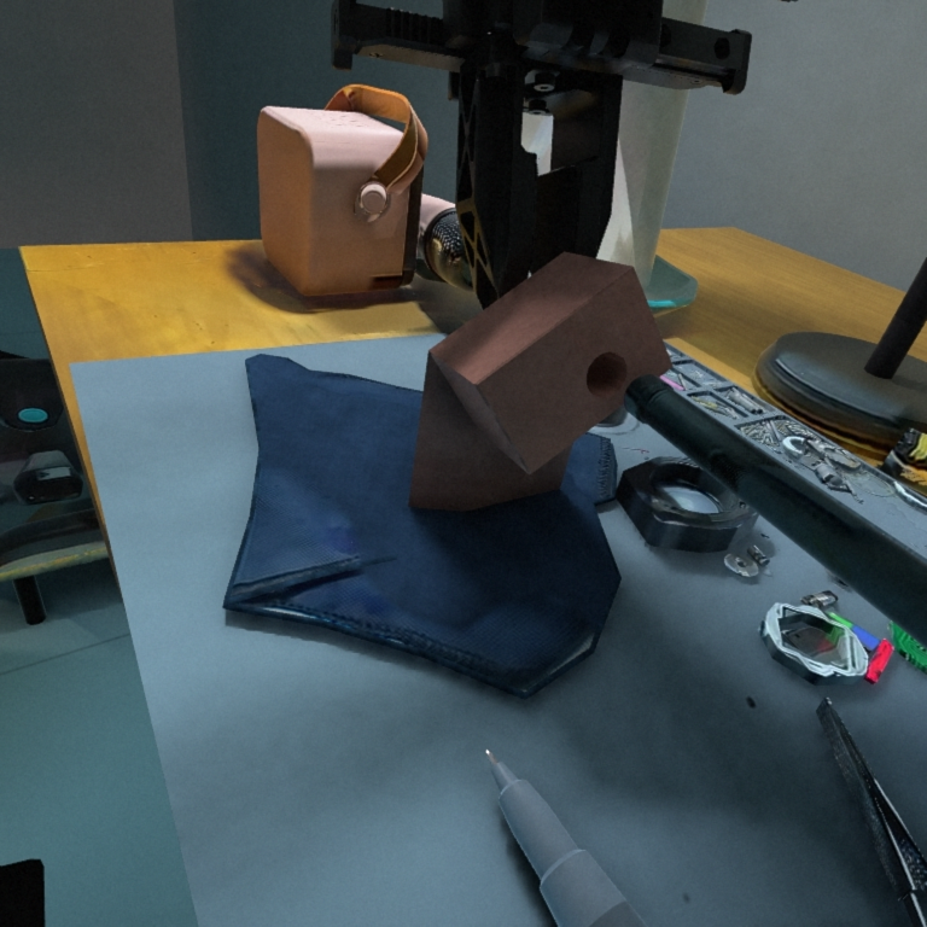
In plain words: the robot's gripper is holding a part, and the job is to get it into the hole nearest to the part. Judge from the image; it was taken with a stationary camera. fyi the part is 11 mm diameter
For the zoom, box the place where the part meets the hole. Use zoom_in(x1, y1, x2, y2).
zoom_in(560, 300, 790, 530)
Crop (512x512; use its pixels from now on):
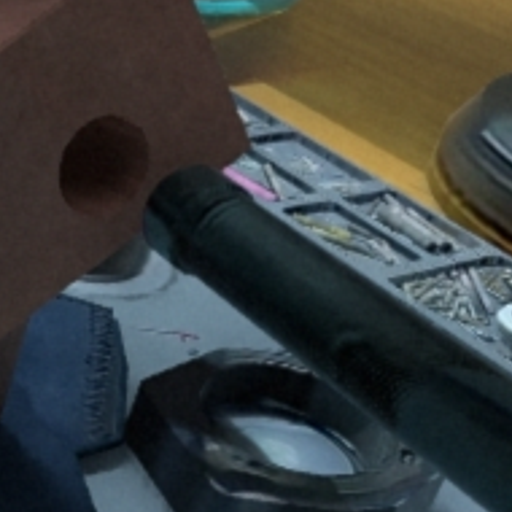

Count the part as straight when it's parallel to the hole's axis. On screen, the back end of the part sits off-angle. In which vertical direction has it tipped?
Down

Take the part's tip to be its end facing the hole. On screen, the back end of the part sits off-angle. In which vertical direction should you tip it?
Up

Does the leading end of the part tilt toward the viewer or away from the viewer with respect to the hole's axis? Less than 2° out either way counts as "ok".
Toward

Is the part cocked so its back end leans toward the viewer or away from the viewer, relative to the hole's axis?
Away

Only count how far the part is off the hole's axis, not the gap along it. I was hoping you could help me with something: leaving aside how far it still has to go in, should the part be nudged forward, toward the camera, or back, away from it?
forward

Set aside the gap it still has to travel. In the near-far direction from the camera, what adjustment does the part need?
Move it nearer the camera.
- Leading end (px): [181, 207]
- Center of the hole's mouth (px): [104, 166]
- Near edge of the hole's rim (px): [64, 147]
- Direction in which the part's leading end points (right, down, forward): [-0.35, -0.50, 0.79]
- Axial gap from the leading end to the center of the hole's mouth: 7.7 mm
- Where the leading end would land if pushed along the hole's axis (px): [141, 187]
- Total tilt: 7.9°
